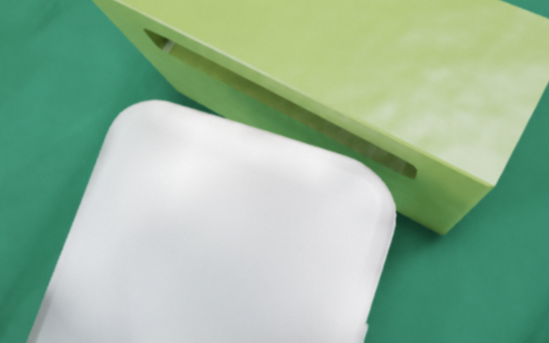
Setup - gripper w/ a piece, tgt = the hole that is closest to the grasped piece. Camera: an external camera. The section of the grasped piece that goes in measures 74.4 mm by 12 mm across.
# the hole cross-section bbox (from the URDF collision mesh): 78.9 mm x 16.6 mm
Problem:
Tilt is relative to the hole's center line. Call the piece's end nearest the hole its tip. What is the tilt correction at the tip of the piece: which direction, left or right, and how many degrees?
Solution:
Right, 12°

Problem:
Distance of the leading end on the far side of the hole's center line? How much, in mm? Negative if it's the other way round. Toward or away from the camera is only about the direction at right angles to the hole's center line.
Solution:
-3.2

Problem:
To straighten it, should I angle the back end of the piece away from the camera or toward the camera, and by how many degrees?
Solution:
Toward the camera, 2 degrees

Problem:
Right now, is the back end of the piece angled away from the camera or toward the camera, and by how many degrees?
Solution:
Away from the camera, 2 degrees

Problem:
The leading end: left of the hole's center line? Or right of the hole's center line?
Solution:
right

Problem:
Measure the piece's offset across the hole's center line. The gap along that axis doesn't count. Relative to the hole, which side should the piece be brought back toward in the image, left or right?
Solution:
Left

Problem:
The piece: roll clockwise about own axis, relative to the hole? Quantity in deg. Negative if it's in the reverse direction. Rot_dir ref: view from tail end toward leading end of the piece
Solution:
-2

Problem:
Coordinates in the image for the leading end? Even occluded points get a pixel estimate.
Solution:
[257, 129]

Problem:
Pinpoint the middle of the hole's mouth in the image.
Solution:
[270, 99]

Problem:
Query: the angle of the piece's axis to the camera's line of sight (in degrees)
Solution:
83°

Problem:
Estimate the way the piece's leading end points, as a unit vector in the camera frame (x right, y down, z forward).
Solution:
[0.33, -0.94, 0.14]

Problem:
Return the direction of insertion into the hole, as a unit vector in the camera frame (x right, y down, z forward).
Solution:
[0.51, -0.84, 0.16]

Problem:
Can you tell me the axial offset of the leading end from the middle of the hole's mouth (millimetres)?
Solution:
8.8 mm

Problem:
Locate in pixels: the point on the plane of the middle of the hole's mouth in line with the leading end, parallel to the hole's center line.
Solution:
[275, 99]
